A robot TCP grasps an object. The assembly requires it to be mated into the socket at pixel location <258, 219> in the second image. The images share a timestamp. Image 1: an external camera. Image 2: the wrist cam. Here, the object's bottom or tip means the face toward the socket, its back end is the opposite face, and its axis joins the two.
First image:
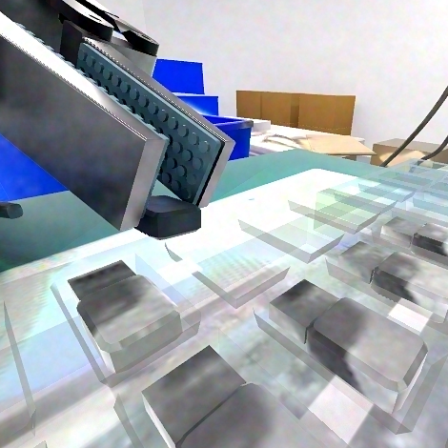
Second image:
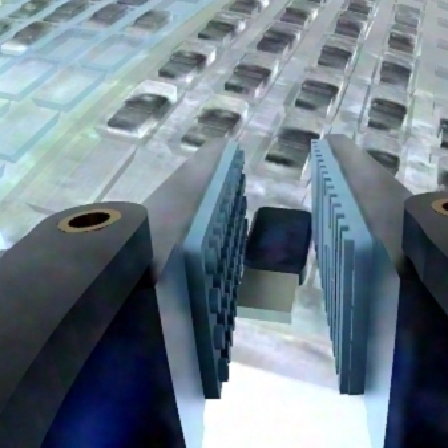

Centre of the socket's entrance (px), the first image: (224, 253)
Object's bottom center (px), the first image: (152, 223)
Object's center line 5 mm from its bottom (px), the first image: (152, 206)
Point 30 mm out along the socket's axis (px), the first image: (218, 144)
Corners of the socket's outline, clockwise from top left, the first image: (161, 243), (216, 223), (293, 264), (235, 299)
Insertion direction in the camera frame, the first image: [-0.03, 0.91, 0.42]
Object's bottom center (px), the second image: (276, 271)
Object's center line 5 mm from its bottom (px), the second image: (275, 257)
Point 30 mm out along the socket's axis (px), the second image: (270, 126)
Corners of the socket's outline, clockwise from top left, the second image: (244, 172), (308, 189), (276, 276), (200, 254)
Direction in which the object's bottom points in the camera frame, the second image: [-0.01, 0.62, 0.79]
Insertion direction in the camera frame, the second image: [-0.16, 0.63, 0.76]
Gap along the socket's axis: 5.4 mm
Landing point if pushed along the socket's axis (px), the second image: (273, 285)
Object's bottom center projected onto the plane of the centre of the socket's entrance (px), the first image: (155, 239)
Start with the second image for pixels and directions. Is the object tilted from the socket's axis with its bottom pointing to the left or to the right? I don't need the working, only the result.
Right
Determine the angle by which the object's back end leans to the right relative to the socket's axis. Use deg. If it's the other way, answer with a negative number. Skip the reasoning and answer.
-9
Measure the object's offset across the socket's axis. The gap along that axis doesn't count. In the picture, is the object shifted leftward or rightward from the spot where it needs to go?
It's shifted rightward.
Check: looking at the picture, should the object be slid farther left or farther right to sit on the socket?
Farther left
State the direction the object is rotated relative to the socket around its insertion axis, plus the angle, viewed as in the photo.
counterclockwise, 5°
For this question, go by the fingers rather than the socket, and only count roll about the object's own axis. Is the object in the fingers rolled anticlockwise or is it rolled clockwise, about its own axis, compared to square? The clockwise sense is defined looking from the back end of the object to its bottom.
Clockwise
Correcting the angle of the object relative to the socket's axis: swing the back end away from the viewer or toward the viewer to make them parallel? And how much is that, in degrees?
2° away
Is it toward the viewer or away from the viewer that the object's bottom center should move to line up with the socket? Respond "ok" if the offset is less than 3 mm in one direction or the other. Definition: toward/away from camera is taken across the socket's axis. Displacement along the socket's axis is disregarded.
Away
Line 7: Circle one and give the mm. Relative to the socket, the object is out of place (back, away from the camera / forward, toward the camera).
Forward, toward the camera, 21.8 mm
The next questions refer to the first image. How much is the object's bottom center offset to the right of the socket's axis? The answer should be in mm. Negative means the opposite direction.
-18.4
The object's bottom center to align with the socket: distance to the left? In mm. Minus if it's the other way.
-18.4
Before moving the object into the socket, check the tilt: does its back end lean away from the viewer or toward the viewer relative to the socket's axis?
Away
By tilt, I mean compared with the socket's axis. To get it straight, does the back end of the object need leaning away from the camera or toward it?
Toward the camera
